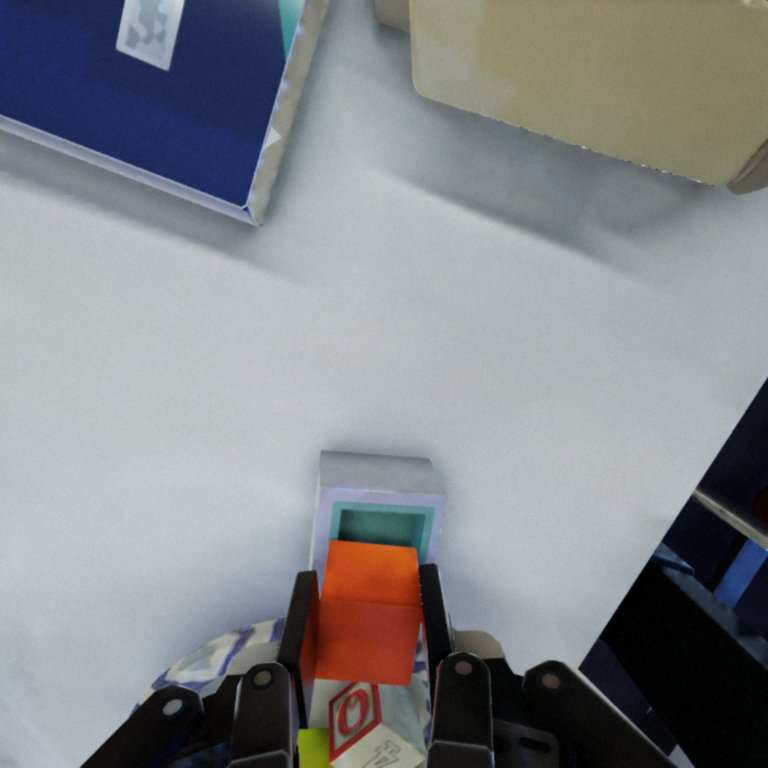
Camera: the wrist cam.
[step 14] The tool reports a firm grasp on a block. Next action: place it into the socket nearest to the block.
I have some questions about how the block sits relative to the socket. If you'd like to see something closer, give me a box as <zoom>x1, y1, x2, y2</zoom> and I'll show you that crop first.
<zoom>250, 490, 480, 720</zoom>
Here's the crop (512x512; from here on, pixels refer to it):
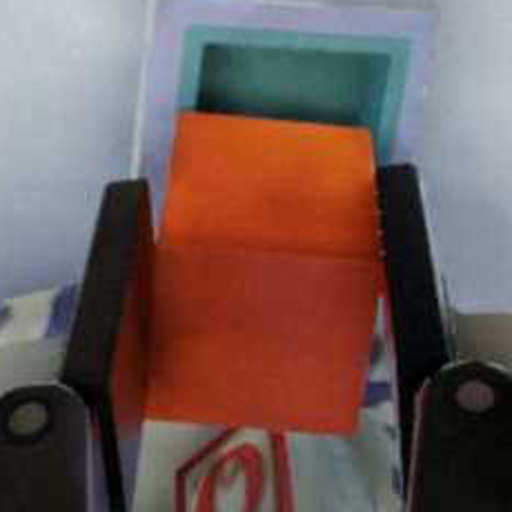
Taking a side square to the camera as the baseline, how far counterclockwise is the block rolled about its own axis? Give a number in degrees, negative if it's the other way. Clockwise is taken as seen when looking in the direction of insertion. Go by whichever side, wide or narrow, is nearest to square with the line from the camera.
-5
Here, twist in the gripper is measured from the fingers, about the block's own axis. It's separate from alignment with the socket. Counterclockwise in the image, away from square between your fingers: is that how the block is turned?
No
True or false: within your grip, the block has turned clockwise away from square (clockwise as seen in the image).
True
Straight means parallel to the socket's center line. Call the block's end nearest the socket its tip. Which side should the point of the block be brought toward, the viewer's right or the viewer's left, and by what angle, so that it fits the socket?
The viewer's left, 6°
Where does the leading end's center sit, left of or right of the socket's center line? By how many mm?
Left, 5.2 mm
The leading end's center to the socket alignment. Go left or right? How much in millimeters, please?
Right, 5.2 mm
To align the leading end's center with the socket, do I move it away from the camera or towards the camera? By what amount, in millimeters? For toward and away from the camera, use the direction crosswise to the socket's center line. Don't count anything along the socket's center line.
Towards, 5.9 mm
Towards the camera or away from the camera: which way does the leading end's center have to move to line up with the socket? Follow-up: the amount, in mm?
Towards, 5.9 mm
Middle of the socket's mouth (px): [286, 130]
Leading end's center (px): [263, 197]
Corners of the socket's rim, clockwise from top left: [203, 42], [391, 54], [364, 213], [183, 205]
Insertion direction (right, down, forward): [-0.11, -0.26, 0.96]
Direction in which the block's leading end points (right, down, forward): [-0.01, -0.28, 0.96]
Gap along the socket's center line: 7.7 mm
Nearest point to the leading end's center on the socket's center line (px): [291, 159]
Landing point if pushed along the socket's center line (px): [260, 167]
